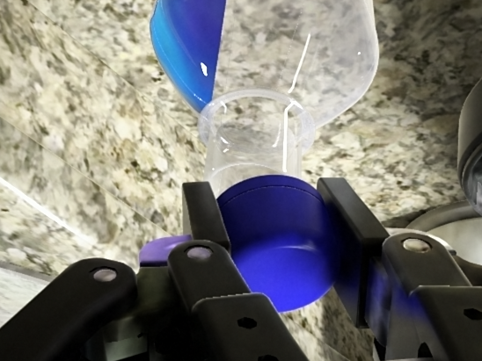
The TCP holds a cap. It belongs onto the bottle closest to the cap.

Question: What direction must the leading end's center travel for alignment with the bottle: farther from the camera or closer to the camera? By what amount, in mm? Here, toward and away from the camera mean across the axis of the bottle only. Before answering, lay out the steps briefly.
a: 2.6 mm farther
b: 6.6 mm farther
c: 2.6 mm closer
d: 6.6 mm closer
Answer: Leading end at [265, 218], bottle at [250, 190]
Gap along the axis ≈ 6.2 mm
Pushed straight on, it lands at [266, 198]
Its miss has a component of 6.0 px farther from the camera
Scale that way ≈ 2.32 px/mm
Offset = 6.0 / 2.32 = 2.6 mm
So: c
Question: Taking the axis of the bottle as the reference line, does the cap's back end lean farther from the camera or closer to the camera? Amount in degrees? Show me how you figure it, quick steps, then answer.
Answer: Leading end at [265, 218]
10 mm back along its center line: [272, 247]
If it were straight, that would be at [263, 252]
The difference has a component of 3.8 px closer to the camera
At about 2.22 px/mm, that's 3.8 / 2.22 = 1.7 mm
Its back end leans asin(1.7 / 10) = 10° that way, so its leading end points farther from the camera
So: Closer, 10°
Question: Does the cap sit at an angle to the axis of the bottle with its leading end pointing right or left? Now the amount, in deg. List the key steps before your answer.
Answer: Leading end at [265, 218]
10 mm back along its center line: [272, 247]
If it were straight, that would be at [263, 252]
The difference has a component of 8.7 px right
At about 4.22 px/mm, that's 8.7 / 4.22 = 2.1 mm
Its back end leans asin(2.1 / 10) = 12° that way, so its leading end points left
So: Left, 12°
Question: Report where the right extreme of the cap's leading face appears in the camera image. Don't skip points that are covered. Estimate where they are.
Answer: [324, 214]
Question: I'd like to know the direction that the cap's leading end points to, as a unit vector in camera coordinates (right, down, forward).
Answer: [-0.03, -0.61, 0.79]
